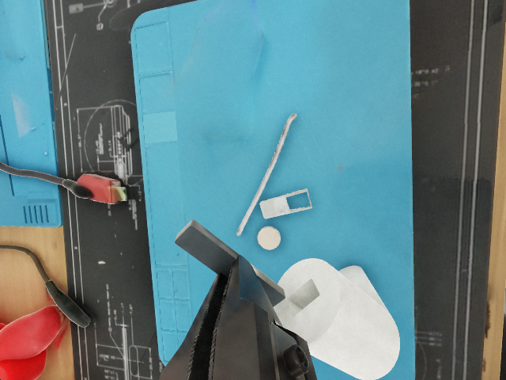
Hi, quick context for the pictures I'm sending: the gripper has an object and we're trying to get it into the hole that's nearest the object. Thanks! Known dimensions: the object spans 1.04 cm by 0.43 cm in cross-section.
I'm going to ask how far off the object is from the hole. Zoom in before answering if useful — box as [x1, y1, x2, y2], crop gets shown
[210, 210, 370, 370]
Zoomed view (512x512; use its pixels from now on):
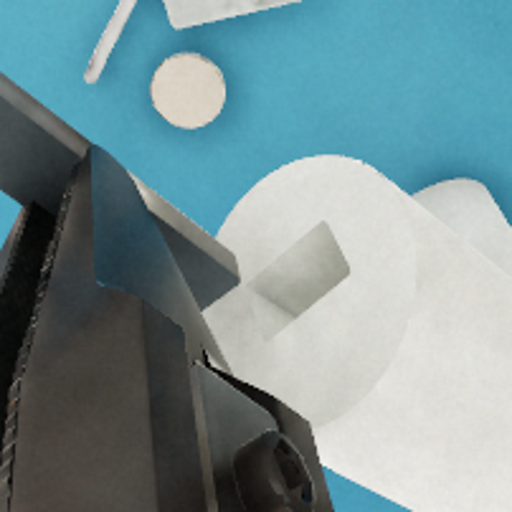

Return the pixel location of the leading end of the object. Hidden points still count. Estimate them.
[212, 290]

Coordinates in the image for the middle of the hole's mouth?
[295, 279]

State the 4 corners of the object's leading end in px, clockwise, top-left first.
[181, 298], [239, 255], [246, 283], [185, 326]

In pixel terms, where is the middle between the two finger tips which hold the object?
[79, 166]

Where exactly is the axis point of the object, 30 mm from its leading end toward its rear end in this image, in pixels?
[43, 164]

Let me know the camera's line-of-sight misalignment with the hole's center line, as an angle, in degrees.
43.5°

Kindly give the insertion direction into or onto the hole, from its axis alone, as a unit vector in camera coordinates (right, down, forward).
[0.71, 0.59, 0.40]

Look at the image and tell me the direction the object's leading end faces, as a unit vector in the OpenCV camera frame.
[0.69, 0.64, 0.33]

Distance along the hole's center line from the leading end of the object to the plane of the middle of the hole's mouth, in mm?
7 mm

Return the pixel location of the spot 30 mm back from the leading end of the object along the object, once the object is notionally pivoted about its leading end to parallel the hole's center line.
[36, 185]

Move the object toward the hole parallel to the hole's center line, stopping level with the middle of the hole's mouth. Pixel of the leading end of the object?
[249, 312]

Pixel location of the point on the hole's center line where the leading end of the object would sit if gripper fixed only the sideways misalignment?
[259, 256]

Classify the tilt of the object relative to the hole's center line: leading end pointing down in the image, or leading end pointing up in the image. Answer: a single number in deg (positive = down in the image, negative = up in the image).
4.3

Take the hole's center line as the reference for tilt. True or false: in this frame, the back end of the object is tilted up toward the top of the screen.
True

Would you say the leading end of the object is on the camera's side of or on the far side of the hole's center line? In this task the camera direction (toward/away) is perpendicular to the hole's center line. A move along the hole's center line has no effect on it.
Far side

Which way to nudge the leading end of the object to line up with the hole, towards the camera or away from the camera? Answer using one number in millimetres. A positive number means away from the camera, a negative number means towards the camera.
-5

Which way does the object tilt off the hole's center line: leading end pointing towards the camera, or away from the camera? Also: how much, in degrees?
Towards, 2.9°

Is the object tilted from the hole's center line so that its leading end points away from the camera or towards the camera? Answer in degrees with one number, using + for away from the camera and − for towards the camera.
-2.9

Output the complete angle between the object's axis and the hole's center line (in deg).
5.2°
